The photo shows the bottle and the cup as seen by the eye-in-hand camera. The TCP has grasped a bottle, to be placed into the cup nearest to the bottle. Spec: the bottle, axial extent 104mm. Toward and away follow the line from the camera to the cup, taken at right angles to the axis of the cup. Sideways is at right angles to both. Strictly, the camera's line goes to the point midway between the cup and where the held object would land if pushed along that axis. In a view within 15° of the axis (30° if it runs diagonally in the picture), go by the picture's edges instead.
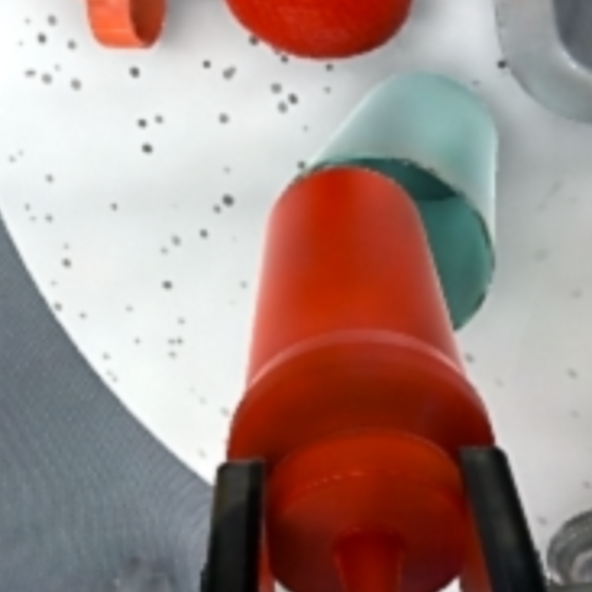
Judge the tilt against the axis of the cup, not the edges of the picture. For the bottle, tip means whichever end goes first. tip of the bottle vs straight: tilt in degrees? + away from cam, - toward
+5.4°
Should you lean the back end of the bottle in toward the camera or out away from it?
away
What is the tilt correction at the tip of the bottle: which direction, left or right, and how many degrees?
Right, 13.1°
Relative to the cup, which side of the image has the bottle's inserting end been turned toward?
Left
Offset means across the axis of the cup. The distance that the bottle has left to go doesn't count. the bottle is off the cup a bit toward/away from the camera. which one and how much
toward, 7.2 mm
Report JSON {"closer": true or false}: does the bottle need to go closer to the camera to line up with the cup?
{"closer": false}
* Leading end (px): [343, 234]
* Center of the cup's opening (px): [377, 257]
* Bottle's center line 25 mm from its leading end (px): [348, 297]
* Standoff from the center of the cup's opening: 8.7 mm
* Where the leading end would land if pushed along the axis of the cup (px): [353, 215]
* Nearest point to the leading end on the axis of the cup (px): [369, 277]
